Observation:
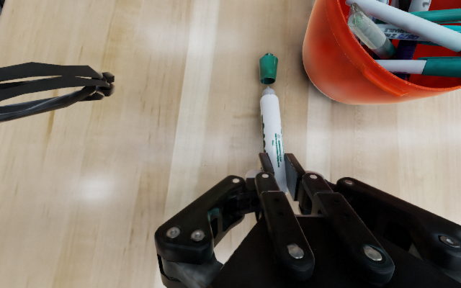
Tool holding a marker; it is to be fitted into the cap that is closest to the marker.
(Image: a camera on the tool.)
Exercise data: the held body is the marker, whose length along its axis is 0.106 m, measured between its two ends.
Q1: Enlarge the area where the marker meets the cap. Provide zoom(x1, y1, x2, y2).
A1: zoom(230, 50, 330, 150)
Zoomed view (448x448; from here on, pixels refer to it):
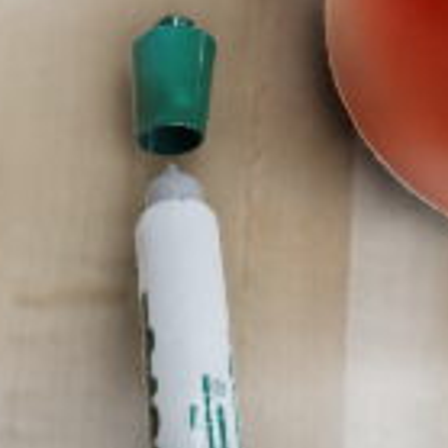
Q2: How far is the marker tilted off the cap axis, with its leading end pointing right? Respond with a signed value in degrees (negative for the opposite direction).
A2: -5
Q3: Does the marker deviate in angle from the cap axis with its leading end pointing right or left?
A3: Left
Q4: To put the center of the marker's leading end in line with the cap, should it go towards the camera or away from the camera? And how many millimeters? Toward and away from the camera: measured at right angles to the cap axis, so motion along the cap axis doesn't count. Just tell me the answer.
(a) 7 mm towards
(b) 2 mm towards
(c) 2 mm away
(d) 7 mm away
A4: b
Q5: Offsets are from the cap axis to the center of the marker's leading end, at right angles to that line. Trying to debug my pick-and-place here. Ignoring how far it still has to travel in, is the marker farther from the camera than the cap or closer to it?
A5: Farther
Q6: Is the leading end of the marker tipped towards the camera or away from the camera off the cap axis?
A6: Away
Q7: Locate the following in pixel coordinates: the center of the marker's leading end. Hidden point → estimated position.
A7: (171, 164)
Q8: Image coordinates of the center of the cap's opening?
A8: (170, 140)
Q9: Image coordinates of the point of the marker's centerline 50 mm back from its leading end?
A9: (187, 364)
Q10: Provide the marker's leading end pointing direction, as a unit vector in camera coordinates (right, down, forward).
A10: [0.01, -0.92, 0.39]
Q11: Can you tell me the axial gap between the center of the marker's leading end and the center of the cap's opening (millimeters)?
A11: 5 mm
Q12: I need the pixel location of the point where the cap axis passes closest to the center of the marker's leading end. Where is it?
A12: (169, 159)
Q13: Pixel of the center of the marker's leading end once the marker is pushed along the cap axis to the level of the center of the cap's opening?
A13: (171, 145)
